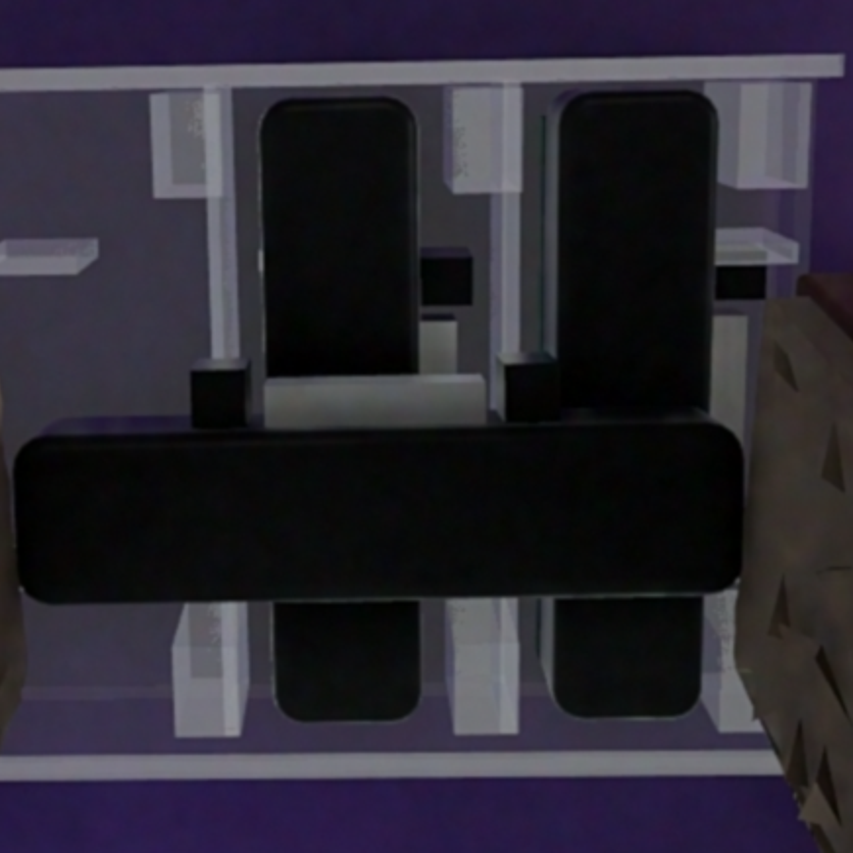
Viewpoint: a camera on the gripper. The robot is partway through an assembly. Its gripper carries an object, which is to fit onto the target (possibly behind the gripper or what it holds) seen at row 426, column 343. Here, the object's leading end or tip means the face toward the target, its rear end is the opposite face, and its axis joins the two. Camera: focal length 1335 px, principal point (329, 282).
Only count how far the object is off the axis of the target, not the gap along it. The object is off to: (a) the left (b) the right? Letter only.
b
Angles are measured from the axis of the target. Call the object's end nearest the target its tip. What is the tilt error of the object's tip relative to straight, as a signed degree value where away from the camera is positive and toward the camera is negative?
+5.2°
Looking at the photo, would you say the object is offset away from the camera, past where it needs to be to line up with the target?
Yes
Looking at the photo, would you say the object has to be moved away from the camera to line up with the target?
No
